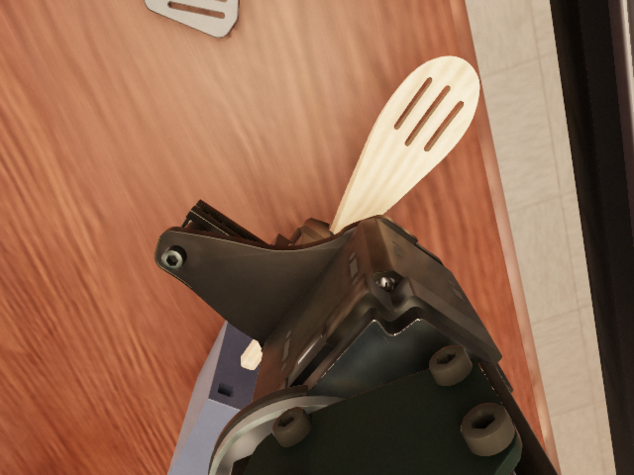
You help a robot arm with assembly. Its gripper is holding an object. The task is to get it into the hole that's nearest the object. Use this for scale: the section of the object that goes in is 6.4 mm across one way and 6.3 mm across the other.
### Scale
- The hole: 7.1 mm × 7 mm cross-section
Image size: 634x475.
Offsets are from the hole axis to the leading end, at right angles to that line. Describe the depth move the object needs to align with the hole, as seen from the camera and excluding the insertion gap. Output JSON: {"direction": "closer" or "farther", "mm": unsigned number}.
{"direction": "closer", "mm": 3}
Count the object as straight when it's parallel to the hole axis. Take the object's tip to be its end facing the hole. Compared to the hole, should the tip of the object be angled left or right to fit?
Right.
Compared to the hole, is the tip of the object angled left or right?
Left.
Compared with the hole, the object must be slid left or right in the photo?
Left
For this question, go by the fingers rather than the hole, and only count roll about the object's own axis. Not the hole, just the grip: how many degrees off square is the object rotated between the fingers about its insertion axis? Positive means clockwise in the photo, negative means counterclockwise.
-11°
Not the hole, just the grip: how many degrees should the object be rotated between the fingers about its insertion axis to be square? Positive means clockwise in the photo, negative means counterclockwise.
11°
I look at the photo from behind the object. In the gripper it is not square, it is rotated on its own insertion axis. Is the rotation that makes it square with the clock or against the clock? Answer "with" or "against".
with
